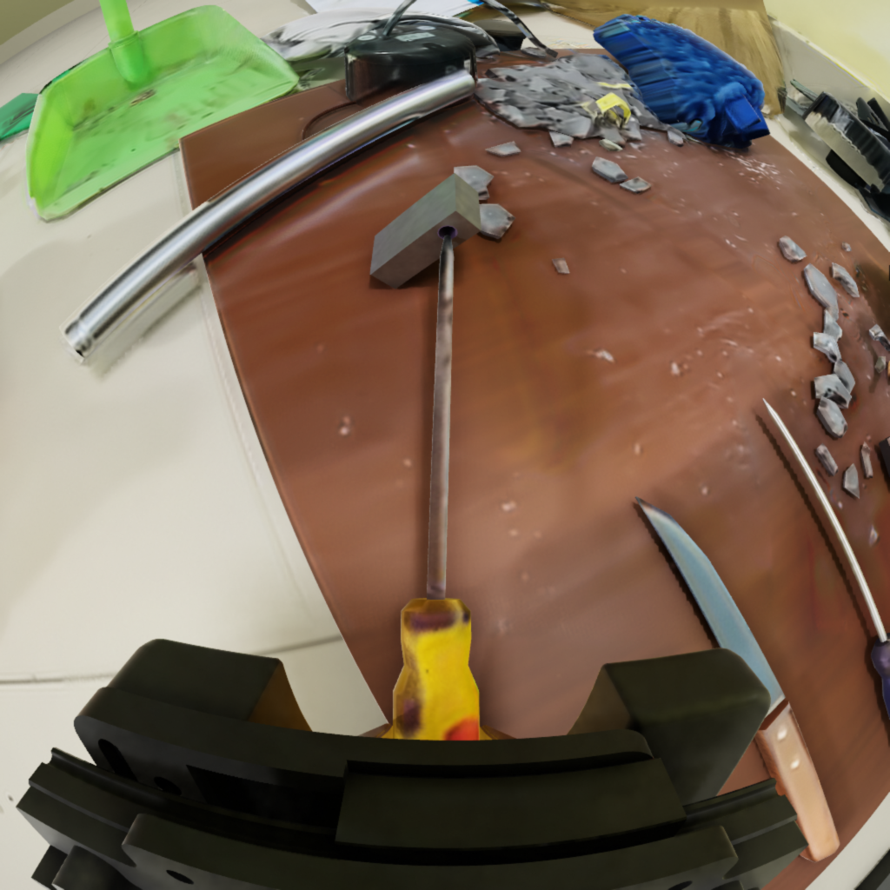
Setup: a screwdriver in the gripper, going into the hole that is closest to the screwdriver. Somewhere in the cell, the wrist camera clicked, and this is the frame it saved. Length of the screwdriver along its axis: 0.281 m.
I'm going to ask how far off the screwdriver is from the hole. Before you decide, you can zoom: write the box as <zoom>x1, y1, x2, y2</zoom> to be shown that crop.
<zoom>400, 190, 500, 290</zoom>
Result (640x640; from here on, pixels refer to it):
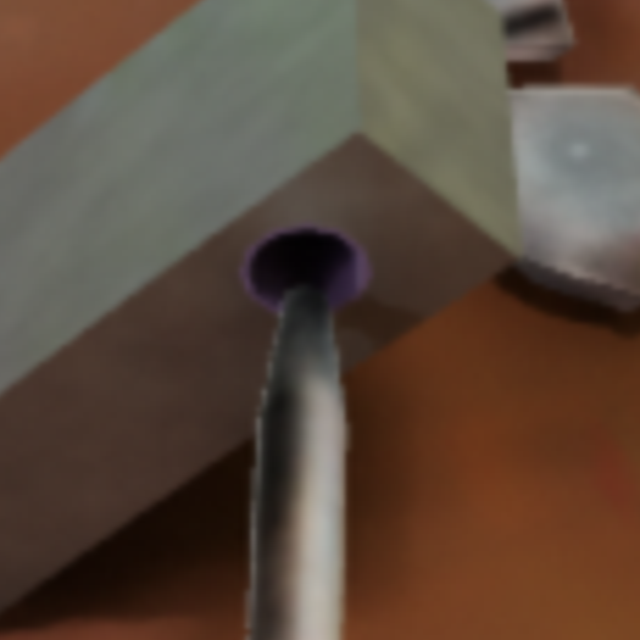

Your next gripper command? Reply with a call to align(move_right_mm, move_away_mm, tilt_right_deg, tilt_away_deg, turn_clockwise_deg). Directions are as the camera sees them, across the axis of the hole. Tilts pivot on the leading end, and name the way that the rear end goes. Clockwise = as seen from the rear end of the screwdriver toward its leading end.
align(0.0, -1.8, 1, -5, 0)

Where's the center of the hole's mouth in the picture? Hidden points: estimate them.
(305, 271)

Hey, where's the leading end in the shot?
(305, 300)

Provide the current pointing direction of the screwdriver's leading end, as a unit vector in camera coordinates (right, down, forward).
[0.00, -0.96, 0.28]

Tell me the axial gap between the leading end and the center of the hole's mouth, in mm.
1.1 mm

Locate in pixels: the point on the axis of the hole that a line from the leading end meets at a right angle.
(305, 281)

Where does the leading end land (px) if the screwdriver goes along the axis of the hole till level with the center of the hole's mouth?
(305, 290)
